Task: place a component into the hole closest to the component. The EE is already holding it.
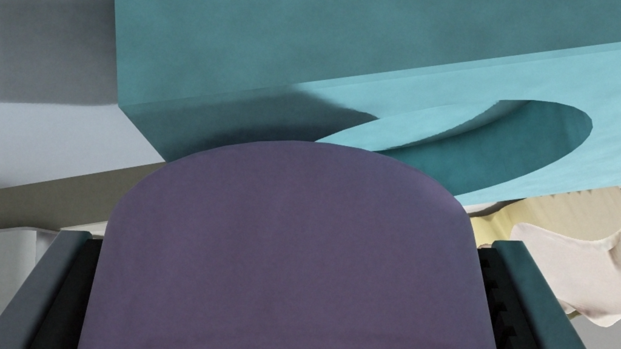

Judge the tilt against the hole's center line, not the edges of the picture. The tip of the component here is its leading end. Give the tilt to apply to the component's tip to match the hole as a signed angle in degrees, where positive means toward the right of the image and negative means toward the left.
-5°
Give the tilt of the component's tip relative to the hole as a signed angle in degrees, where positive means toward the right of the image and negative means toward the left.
+5°
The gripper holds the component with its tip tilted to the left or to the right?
The tip is tilted to the right.
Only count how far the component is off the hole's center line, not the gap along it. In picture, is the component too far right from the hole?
No
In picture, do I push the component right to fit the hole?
Yes
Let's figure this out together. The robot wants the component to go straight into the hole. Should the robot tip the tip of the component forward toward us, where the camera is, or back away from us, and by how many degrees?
Forward toward us, 19 degrees.
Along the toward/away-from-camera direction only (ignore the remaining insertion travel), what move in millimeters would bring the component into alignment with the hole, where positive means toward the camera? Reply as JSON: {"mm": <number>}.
{"mm": -10}
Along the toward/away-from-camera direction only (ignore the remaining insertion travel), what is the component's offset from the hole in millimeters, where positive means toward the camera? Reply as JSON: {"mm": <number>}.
{"mm": 10}
